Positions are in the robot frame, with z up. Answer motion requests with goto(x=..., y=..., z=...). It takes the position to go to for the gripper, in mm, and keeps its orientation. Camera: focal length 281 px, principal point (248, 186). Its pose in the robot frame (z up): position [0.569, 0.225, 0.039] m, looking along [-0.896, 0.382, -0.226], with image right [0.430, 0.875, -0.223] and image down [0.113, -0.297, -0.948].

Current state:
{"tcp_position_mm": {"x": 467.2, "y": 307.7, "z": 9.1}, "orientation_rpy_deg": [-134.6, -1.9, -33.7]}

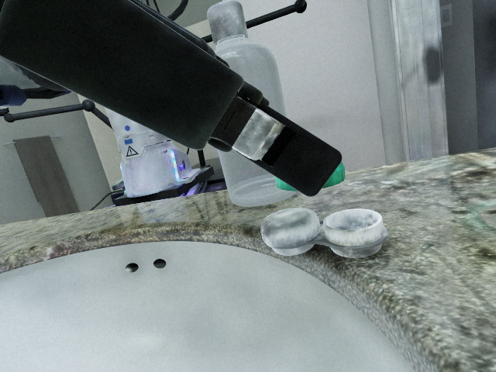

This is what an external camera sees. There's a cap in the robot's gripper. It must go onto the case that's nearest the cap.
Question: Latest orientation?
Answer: [-134.6, -1.9, -33.7]
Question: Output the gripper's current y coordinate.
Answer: 307.7 mm
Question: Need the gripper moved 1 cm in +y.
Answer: goto(x=467.2, y=317.7, z=9.1)
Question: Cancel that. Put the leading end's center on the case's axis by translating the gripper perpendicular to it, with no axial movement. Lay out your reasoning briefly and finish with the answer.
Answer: Now at {"x": 467.2, "y": 307.7, "z": 9.1}
Move by {"x": 7.5, "y": 14.6, "z": 0.0}
x: 467.2 + 7.5 = 474.7
y: 307.7 + 14.6 = 322.3
z: 9.1 + 0.0 = 9.1
Answer: goto(x=474.7, y=322.3, z=9.1)
